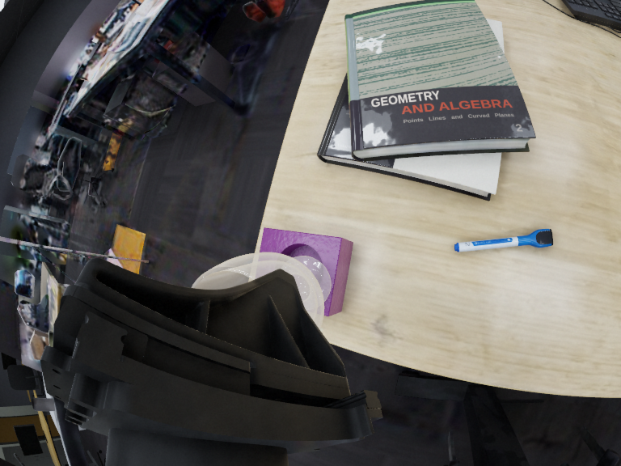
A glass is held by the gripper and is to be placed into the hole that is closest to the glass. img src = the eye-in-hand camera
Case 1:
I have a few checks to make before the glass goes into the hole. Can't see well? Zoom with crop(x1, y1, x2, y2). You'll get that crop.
crop(230, 210, 370, 350)
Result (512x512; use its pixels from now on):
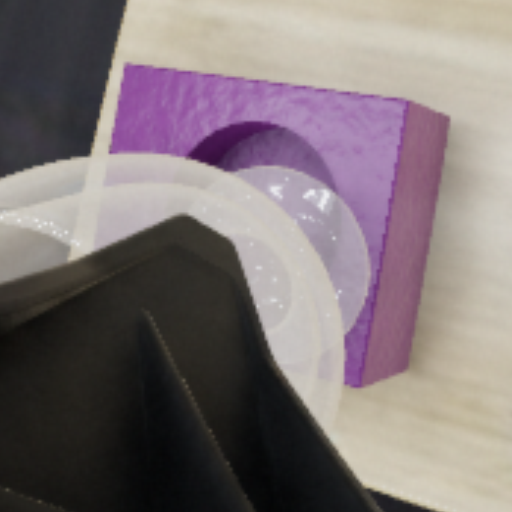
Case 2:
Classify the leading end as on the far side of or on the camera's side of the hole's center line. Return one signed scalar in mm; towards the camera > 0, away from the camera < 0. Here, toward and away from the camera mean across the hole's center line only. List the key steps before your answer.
Leading end at [273, 264], hole at [249, 220]
Gap along the axis ≈ 8.7 mm
Pushed straight in, it lands at [286, 264]
Its miss has a component of 37.3 px towards the camera
Scale that way ≈ 2.99 px/mm
Offset = 37.3 / 2.99 = 12.5 mm
Answer: +12.5
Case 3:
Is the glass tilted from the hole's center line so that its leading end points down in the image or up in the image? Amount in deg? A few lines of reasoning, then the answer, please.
Leading end at [273, 264]
10 mm back along its center line: [261, 273]
If it were straight, that would be at [257, 265]
The difference has a component of 7.3 px down in the image
At about 3.59 px/mm, that's 7.3 / 3.59 = 2.0 mm
Its back end leans asin(2.0 / 10) = 12° that way, so its leading end points up in the image
Answer: Up, 12°
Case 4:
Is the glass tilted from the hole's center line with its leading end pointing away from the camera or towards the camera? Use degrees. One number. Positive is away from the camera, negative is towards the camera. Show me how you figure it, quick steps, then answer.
Leading end at [273, 264]
10 mm back along its center line: [261, 273]
If it were straight, that would be at [257, 265]
The difference has a component of 4.0 px towards the camera
At about 3.2 px/mm, that's 4.0 / 3.2 = 1.2 mm
Its back end leans asin(1.2 / 10) = 7° that way, so its leading end points away from the camera
Answer: +7
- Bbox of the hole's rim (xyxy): [165, 121, 340, 319]
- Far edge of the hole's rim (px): [165, 220]
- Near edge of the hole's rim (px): [341, 219]
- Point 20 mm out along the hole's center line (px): [216, 218]
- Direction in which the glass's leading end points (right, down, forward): [0.30, -0.05, 0.95]
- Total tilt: 14°
